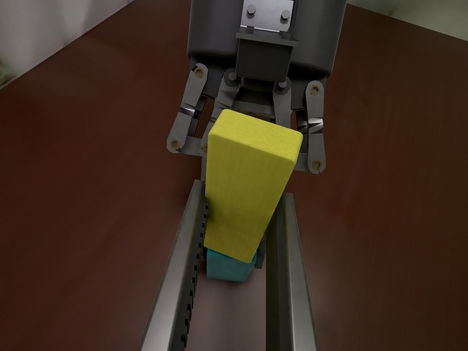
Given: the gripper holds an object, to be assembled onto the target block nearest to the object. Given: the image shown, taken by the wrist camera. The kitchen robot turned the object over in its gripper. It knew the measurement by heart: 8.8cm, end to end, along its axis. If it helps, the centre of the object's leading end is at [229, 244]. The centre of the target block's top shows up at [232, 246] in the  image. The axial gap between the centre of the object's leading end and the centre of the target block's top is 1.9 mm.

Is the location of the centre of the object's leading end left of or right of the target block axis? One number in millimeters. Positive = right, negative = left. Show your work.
Bottom at [229, 244], target block at [232, 246]
Gap along the axis ≈ 1.9 mm
Pushed straight on, it lands at [229, 245]
Its miss has a component of 3.2 px left
Scale that way ≈ 1.73 px/mm
Offset = 3.2 / 1.73 = 1.8 mm
=> -1.8

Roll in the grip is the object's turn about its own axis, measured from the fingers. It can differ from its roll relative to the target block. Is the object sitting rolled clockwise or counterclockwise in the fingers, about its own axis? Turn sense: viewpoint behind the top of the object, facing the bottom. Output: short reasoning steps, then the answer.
Across its bottom, its midline runs from [206, 236] to [253, 253]
Square in the fingers, that would run from [205, 241] to [254, 248]
So it's rolled about 14° clockwise
=> Clockwise

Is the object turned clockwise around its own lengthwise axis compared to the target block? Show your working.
Across its bottom, its midline runs from [206, 236] to [253, 253]
Matched to the target block, that would run from [205, 241] to [254, 248]
So it's rolled about 14° clockwise
=> Yes

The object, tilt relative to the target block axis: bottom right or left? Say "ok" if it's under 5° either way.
ok

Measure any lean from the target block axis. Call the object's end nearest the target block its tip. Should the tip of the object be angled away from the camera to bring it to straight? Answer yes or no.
yes

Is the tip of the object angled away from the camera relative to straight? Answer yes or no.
no
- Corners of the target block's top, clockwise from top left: [210, 230], [257, 237], [256, 261], [206, 255]
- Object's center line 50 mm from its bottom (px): [241, 197]
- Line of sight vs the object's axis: 24°
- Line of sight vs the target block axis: 18°
